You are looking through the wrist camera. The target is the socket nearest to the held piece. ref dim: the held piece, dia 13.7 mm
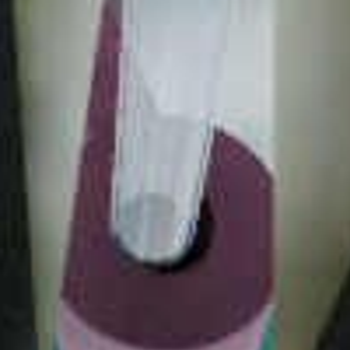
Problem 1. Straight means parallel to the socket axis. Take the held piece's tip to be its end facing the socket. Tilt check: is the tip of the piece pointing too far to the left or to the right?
left
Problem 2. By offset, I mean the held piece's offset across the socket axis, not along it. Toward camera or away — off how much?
1 mm toward the camera.
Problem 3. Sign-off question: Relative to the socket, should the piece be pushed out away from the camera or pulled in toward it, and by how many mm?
Out away from the camera, 1 mm
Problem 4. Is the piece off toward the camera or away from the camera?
toward the camera
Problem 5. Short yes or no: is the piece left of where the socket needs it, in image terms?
Yes
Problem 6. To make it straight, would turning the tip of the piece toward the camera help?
No
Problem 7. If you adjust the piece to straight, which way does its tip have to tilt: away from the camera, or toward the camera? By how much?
Away from the camera, 2 degrees
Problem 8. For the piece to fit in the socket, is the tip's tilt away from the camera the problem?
No
